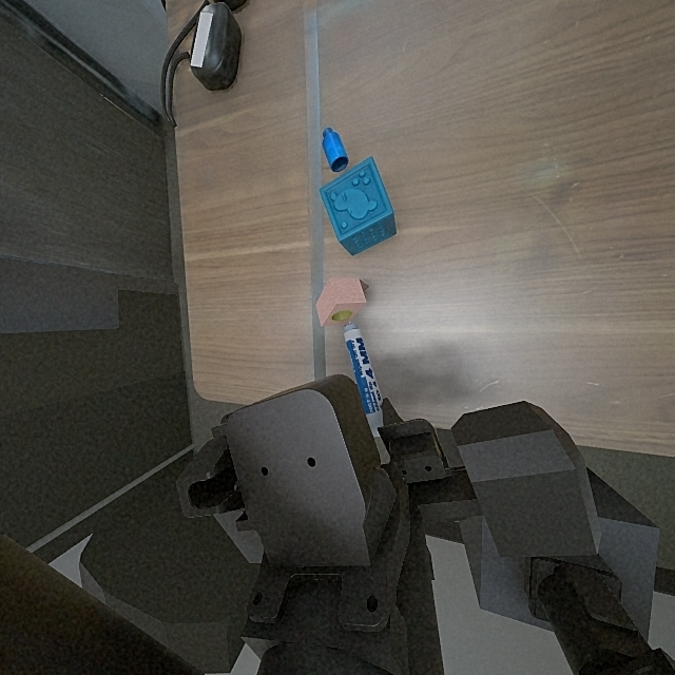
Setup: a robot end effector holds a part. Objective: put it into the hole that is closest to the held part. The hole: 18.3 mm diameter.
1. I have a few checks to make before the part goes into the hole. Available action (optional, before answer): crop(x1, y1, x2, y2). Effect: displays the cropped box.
crop(270, 280, 380, 390)
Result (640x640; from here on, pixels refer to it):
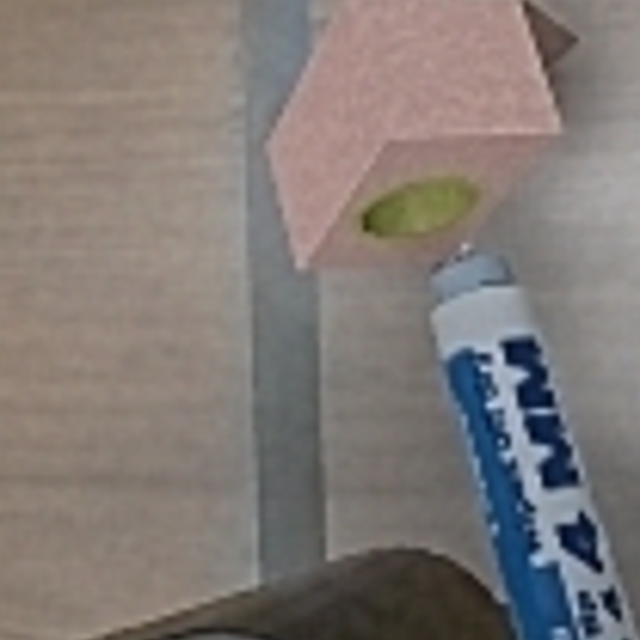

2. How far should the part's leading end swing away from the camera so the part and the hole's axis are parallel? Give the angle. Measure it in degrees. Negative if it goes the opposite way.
0

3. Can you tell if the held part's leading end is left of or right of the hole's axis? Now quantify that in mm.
Right, 5.5 mm

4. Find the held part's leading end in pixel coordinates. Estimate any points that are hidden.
(463, 252)

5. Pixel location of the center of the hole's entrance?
(416, 210)

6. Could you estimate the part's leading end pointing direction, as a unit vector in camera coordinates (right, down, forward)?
[-0.25, -0.92, 0.31]

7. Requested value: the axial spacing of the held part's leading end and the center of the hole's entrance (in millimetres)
4.3 mm

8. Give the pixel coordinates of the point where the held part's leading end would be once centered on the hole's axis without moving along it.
(423, 234)

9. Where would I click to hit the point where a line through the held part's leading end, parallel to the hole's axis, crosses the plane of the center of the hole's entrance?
(457, 230)
